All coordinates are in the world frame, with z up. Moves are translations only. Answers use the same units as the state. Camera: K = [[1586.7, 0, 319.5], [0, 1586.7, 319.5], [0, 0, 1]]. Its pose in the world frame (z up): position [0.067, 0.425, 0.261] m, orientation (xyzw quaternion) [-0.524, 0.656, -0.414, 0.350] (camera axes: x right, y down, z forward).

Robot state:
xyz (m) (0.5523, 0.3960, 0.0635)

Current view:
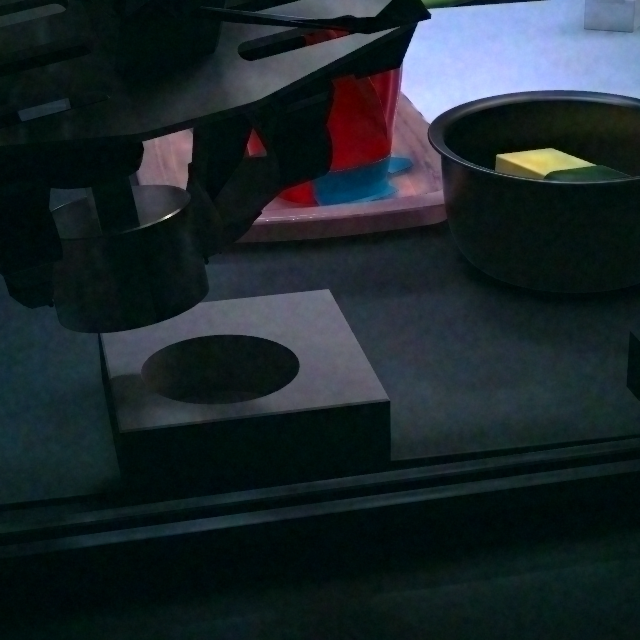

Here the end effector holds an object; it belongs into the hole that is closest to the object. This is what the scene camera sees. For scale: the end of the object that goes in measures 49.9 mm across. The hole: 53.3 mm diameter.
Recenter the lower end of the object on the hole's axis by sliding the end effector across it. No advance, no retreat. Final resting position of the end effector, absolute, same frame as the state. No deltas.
(0.5536, 0.3689, 0.0635)

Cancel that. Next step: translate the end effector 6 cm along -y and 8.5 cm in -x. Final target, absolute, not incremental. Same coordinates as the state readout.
(0.4673, 0.3360, 0.0635)
